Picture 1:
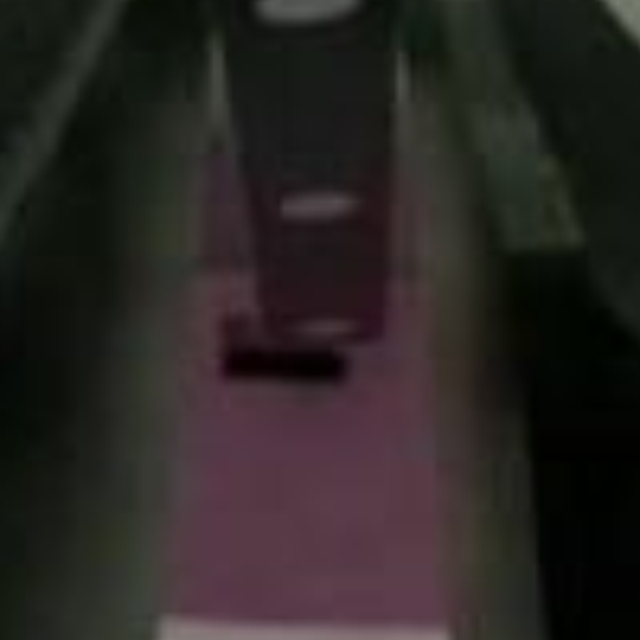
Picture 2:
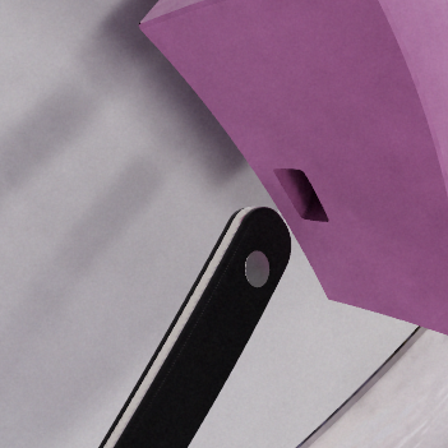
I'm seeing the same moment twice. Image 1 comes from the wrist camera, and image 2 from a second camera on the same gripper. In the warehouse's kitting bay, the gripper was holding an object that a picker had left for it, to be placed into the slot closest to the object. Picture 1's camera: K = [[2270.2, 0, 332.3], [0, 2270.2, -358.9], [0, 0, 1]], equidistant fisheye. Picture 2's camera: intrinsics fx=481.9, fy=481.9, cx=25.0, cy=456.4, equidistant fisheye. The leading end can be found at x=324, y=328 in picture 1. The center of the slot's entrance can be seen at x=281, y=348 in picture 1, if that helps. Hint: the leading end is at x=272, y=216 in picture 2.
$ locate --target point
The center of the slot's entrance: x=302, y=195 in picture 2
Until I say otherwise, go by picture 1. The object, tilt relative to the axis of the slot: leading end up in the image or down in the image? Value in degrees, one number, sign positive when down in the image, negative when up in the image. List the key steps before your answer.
Leading end at x=324, y=328
50 mm back along its center line: x=318, y=200
If it were straight, that would be at x=321, y=203
The difference has a component of 2.8 px up in the image
At about 11.09 px/mm, that's 2.8 / 11.09 = 0.3 mm
Its back end leans asin(0.3 / 50) = 0° that way
Answer: 0
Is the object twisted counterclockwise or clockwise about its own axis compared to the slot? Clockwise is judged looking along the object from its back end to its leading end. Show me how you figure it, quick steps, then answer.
Across its leading end, its midline runs from x=285, y=331 to x=362, y=324
Matched to the slot, that would run from x=285, y=326 to x=363, y=329
So it's rolled about 7° counterclockwise
Answer: Counterclockwise
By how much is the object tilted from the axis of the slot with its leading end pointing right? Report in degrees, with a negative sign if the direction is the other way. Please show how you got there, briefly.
Leading end at x=324, y=328
50 mm back along its center line: x=318, y=200
If it were straight, that would be at x=321, y=203
The difference has a component of 3.0 px left
At about 11.63 px/mm, that's 3.0 / 11.63 = 0.3 mm
Its back end leans asin(0.3 / 50) = 0° that way
Answer: 0
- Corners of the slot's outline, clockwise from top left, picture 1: x=216, y=314, x=349, y=319, x=347, y=382, x=213, y=377
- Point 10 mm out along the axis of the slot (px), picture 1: x=279, y=329
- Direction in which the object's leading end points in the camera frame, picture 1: [0.01, 0.50, 0.86]
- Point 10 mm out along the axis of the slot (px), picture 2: x=284, y=232
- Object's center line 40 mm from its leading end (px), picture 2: x=170, y=401
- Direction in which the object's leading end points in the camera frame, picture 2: [0.51, -0.85, -0.14]
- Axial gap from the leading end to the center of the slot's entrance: 10.1 mm
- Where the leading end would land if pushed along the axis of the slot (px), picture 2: x=291, y=178
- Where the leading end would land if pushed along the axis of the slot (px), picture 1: x=324, y=347
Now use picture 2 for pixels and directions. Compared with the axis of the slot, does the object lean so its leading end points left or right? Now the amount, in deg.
0 degrees
